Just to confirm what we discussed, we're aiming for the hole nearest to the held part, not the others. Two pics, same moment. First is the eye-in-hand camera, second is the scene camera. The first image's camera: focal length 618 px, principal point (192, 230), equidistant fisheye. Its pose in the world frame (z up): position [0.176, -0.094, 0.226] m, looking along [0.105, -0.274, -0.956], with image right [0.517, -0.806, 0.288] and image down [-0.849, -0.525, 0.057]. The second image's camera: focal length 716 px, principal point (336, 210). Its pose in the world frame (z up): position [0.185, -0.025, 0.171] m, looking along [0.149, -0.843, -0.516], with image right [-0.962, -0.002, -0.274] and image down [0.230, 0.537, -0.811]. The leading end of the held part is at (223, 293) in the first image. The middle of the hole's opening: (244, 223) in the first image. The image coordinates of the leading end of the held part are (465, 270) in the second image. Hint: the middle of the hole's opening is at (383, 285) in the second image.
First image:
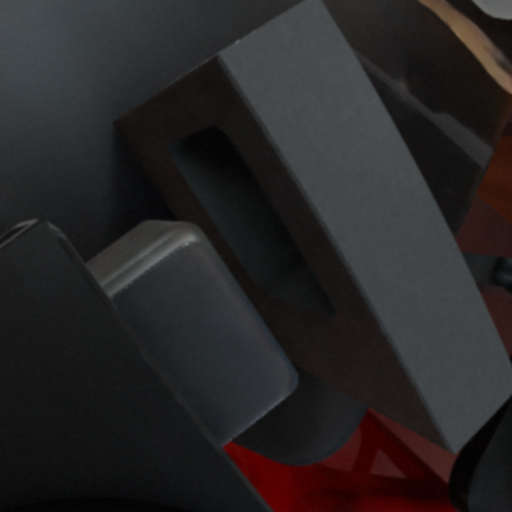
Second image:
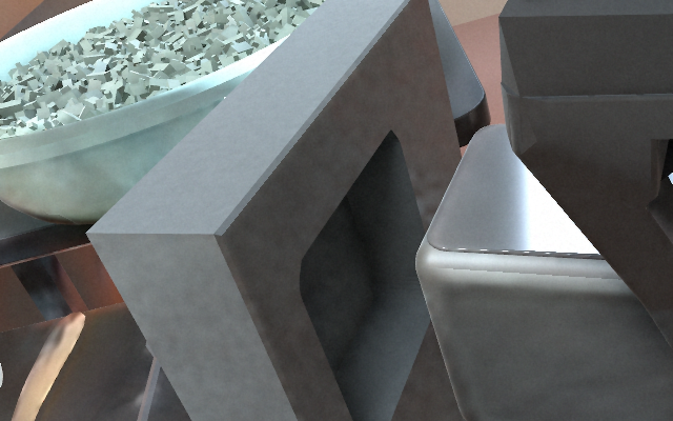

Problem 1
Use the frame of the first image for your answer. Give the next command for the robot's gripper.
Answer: Shift the held part 11.6 mm up in the image and 11.0 mm closer to the camera. Then slide it straight in.
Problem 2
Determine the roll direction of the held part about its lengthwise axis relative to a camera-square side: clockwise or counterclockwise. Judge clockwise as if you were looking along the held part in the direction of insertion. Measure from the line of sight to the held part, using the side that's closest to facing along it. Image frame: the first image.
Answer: Clockwise
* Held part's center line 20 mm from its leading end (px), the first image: (167, 337)
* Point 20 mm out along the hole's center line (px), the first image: (185, 268)
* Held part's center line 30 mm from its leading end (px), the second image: (603, 273)
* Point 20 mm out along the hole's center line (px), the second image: (471, 289)
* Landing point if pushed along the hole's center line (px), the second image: (409, 268)
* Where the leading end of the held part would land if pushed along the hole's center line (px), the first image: (261, 263)
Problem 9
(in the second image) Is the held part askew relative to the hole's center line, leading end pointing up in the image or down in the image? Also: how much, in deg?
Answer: 0°
